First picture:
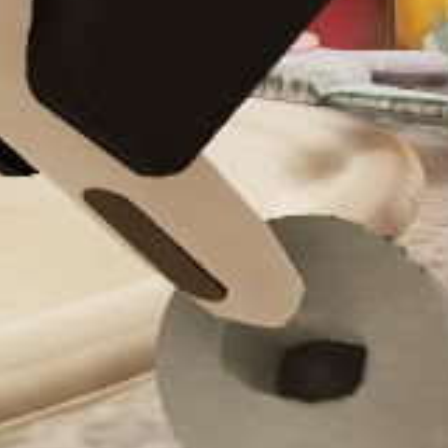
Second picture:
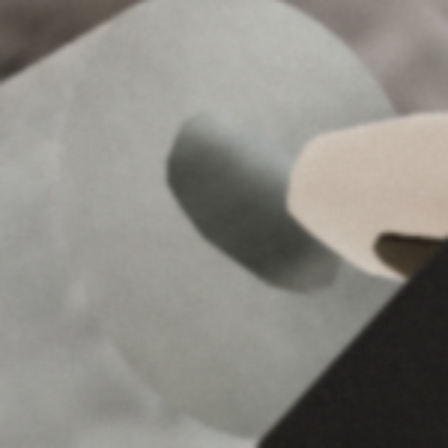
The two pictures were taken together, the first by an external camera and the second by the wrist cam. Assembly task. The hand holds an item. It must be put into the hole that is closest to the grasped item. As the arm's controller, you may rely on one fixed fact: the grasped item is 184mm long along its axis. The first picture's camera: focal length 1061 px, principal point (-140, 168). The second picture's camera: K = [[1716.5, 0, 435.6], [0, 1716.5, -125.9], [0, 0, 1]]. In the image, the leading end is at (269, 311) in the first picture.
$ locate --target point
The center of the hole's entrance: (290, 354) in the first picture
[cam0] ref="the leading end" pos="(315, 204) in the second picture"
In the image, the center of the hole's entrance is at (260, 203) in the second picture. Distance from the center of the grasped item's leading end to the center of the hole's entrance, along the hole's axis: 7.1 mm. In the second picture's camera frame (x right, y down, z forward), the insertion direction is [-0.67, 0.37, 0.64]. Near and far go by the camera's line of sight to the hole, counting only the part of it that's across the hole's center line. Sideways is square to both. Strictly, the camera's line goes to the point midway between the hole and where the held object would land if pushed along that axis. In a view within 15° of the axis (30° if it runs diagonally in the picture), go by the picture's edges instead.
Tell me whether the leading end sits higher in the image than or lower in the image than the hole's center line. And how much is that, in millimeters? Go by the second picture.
Lower, 1.2 mm
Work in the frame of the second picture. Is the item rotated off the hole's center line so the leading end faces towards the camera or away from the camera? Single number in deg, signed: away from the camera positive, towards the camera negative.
+5
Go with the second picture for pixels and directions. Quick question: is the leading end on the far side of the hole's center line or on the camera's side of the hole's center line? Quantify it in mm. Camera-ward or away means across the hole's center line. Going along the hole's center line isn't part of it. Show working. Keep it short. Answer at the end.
The second picture: leading end at (315, 204), hole at (260, 203)
The first picture: leading end at (269, 311), hole at (290, 354)
Let g be the gap along the axis, d the offset away from the second picture's camera, and s the offset downward in the second picture
s ≈ 1.2 mm
In the second picture it looks 2.9 mm out along the axis: 0.64 g + 0.77 d - 0.01 s = 2.9
In the first picture it looks -2.5 mm across the axis (down is positive): 0.93 d - 0.35 s = -2.5
Solving: g = 7.2 mm, d = -2.2 mm
Answer: Camera's side, 2.2 mm
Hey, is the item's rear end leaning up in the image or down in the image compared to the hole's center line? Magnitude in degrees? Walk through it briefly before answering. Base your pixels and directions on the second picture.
Leading end at (315, 204)
10 mm back along its center line: (437, 208)
If it were straight, that would be at (433, 156)
The difference has a component of 49.3 px down in the image
At about 19.29 px/mm, that's 49.3 / 19.29 = 2.6 mm
Its rear end leans asin(2.6 / 10) = 15° that way, so its leading end points up in the image
Answer: Down, 15 degrees
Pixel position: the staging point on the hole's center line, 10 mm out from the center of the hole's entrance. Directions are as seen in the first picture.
(246, 329)
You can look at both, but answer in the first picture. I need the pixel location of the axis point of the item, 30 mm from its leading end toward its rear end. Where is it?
(79, 124)
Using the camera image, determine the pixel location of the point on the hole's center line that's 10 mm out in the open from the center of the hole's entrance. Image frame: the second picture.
(366, 159)
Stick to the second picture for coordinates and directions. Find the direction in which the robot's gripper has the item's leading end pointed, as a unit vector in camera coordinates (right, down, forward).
[-0.69, 0.11, 0.72]
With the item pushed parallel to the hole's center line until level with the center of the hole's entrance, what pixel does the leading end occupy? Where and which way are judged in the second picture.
(241, 233)
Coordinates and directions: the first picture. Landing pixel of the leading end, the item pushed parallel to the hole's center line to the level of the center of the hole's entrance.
(299, 329)
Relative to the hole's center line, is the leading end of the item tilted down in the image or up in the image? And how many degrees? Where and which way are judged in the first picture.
Down, 9 degrees
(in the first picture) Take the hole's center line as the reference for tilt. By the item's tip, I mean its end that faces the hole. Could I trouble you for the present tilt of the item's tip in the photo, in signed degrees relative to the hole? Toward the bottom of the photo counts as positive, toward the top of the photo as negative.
+9°
